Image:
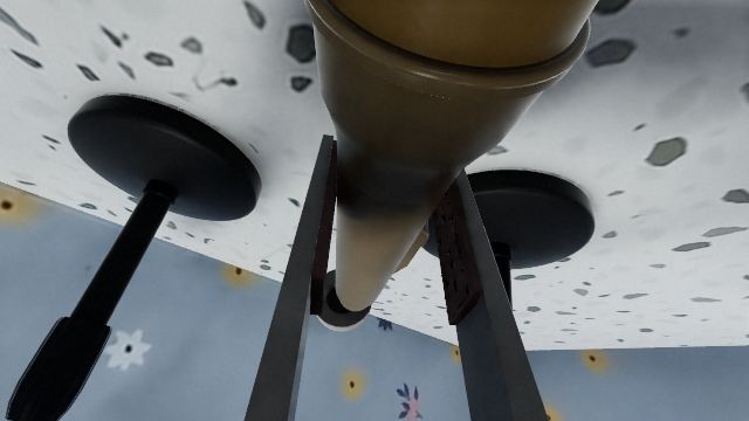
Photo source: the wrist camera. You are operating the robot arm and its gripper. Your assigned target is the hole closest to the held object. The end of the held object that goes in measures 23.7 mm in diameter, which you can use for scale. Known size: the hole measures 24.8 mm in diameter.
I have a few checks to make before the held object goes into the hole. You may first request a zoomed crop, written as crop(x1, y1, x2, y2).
crop(280, 220, 400, 340)
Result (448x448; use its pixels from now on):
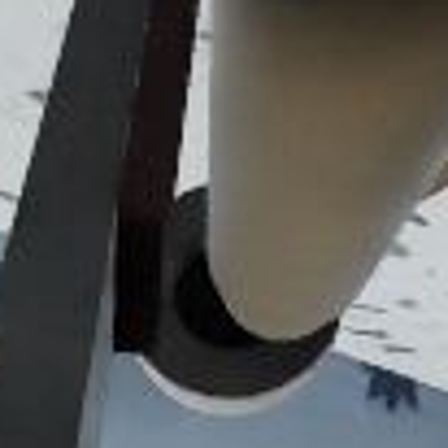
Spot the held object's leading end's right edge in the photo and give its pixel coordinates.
[339, 282]
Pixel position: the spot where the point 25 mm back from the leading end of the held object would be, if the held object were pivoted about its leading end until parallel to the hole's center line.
[283, 238]
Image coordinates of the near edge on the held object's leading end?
[279, 342]
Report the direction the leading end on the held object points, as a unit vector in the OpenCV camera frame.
[-0.14, 0.49, 0.86]
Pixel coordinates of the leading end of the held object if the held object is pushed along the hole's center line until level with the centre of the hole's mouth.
[278, 298]
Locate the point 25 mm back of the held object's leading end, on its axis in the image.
[292, 241]
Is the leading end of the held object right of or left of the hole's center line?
right
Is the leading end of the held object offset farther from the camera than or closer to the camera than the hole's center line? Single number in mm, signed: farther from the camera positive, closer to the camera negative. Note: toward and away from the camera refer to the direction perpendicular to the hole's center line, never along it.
-3
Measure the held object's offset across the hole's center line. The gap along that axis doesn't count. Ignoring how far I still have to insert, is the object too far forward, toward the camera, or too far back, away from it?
It's too far forward.
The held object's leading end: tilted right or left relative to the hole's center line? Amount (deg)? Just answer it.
3.5° left
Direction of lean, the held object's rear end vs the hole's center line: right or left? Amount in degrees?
3.5° right
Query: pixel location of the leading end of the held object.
[280, 281]
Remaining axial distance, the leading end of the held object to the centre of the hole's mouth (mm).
Unclear from this far: about 0 to 23 mm. A closer look would help.
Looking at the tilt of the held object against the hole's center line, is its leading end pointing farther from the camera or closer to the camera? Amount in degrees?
1.1° farther
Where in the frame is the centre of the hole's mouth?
[234, 284]
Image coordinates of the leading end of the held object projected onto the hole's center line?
[233, 266]
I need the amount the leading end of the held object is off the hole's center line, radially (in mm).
9
